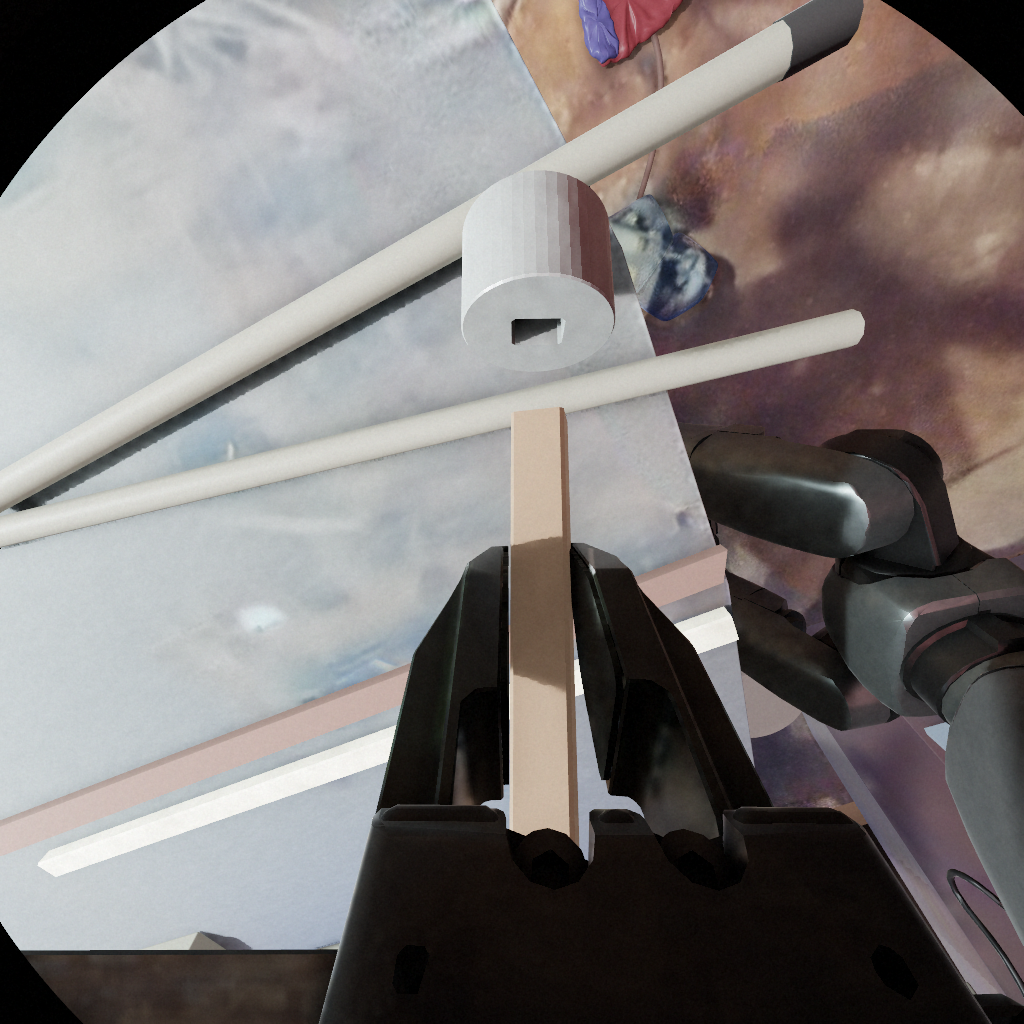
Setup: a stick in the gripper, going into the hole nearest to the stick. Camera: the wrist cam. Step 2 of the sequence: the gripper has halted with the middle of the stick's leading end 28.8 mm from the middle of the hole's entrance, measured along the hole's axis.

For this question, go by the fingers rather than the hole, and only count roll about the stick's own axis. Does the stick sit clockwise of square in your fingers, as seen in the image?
No
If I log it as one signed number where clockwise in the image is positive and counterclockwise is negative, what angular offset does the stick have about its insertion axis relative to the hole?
-13°
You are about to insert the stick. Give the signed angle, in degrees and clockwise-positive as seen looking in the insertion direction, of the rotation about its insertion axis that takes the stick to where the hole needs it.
+13°
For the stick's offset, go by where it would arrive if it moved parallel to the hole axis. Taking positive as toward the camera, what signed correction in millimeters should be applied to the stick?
-4.1 mm
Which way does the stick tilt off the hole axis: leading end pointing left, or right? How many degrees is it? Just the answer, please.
1 deg right
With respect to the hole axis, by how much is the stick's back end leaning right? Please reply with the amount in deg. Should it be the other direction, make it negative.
-1
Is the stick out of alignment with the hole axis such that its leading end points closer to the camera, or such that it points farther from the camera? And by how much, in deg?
1 deg farther
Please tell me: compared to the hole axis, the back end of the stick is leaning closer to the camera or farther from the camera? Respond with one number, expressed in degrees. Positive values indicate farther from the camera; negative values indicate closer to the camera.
-1
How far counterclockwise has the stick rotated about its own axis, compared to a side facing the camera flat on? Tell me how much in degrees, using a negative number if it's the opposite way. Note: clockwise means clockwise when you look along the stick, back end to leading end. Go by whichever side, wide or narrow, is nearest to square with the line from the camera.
10
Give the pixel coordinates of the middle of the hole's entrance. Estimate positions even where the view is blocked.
[537, 332]
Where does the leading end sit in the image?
[539, 418]
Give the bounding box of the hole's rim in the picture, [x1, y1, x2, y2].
[511, 318, 566, 345]
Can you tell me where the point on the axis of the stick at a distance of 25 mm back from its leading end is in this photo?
[541, 507]
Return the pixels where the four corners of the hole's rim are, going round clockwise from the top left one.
[511, 319], [566, 318], [561, 344], [511, 345]
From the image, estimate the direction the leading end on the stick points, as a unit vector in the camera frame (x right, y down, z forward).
[0.00, -0.98, 0.21]
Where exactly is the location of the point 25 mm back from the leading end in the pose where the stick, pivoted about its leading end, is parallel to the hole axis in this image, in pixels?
[542, 508]
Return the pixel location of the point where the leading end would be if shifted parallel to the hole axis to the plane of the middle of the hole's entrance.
[537, 323]
